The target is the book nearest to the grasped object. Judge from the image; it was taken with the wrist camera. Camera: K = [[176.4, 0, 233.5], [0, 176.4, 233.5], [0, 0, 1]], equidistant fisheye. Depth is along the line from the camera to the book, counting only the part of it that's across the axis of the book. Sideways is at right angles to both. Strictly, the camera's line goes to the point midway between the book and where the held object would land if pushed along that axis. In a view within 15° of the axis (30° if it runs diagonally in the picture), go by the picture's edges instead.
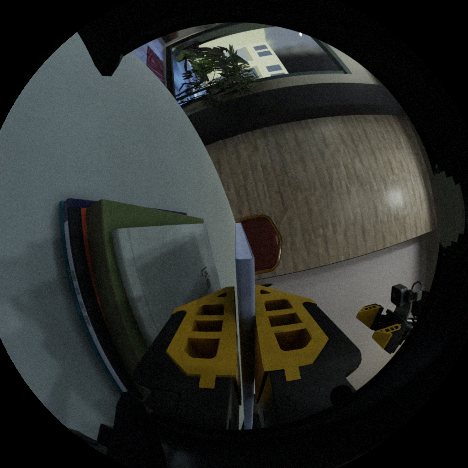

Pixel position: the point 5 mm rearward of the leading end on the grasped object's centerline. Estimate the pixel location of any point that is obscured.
[246, 342]

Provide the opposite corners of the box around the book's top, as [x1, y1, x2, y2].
[118, 222, 239, 430]

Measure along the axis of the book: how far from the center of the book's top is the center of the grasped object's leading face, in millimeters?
40.0 mm

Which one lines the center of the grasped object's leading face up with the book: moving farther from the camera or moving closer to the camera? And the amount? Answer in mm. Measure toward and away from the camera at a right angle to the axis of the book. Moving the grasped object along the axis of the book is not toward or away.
Can't tell exactly from this view: probably between 4.0 mm closer and 6.0 mm farther. I'd look again from closer, or from another side.

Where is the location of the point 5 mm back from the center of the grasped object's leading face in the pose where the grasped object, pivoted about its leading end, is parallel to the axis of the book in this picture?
[246, 342]

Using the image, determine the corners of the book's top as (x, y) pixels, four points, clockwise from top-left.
[118, 227], [206, 222], [239, 351], [209, 430]

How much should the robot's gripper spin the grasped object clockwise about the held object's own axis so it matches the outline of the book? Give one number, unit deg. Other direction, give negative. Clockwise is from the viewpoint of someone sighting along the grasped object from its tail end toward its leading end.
6

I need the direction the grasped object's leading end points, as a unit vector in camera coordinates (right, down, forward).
[-1.00, 0.05, 0.02]

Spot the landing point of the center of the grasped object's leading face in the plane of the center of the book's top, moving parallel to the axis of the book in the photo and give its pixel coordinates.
[202, 342]

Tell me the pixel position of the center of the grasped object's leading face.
[241, 342]

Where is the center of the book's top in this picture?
[204, 323]

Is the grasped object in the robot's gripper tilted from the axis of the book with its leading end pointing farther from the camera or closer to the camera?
closer

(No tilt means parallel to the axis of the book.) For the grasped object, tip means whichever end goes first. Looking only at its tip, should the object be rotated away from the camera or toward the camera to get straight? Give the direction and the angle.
Away from the camera, 16°
